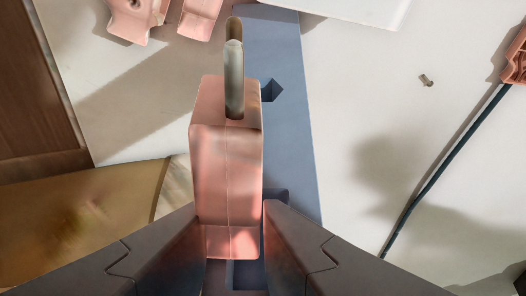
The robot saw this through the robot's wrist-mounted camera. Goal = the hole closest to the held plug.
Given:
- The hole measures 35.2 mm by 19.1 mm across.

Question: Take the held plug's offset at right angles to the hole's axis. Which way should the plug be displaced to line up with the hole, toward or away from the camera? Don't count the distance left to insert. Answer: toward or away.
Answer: away
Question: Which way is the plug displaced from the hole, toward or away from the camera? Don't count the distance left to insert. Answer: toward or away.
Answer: toward
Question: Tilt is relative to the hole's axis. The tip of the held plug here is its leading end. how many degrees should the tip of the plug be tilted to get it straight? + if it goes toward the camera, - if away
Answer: -15°
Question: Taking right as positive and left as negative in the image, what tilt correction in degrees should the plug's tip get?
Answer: 4°
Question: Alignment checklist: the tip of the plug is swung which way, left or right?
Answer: left
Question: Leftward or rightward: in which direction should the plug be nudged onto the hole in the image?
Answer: Rightward
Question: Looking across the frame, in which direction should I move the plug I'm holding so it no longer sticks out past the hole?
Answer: To the right.
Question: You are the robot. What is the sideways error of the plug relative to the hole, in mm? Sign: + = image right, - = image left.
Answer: -8.1 mm
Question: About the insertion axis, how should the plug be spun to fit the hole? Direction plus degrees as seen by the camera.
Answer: CW 2°
